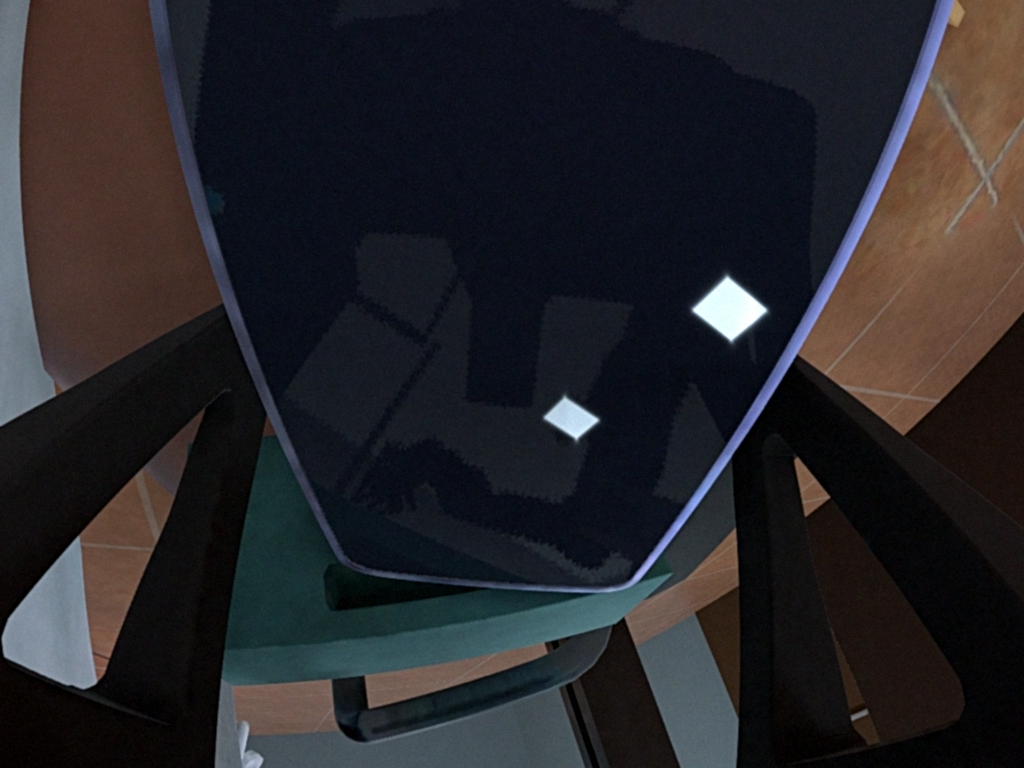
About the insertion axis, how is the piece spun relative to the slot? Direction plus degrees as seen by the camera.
CW 18°
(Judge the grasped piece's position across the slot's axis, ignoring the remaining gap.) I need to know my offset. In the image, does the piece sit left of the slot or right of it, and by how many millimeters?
Right of it, 5 mm
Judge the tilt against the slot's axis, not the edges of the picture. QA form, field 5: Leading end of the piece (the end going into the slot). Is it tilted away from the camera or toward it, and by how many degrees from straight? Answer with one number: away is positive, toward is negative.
2°
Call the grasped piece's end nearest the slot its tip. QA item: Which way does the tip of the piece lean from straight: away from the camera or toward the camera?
The tip leans 2° away from the camera.
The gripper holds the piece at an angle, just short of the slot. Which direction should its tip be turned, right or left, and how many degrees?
Left, 5 degrees
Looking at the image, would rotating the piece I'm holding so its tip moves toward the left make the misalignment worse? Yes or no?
No
